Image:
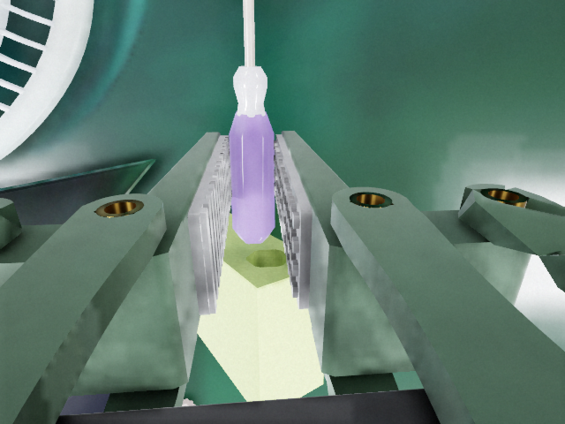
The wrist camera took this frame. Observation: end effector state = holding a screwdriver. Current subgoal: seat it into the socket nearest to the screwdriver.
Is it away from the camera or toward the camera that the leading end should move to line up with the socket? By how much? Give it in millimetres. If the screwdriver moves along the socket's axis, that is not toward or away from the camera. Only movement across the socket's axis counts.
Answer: toward, 2.2 mm
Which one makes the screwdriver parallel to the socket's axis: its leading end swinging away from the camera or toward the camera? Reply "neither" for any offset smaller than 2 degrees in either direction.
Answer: toward
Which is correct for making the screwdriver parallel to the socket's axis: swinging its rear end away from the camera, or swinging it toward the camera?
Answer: away
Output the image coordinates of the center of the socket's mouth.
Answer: (268, 257)
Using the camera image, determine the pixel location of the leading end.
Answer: (254, 237)
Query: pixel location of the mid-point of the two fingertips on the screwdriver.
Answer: (252, 166)
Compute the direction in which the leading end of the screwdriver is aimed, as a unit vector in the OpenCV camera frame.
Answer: [-0.02, 0.90, 0.44]
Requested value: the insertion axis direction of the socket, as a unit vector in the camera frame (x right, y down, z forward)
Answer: [0.00, 0.96, 0.29]
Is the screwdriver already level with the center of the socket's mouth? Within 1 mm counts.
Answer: no
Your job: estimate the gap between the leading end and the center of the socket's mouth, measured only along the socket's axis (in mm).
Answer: 7.9 mm
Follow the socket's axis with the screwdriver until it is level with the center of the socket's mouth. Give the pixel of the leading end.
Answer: (254, 255)
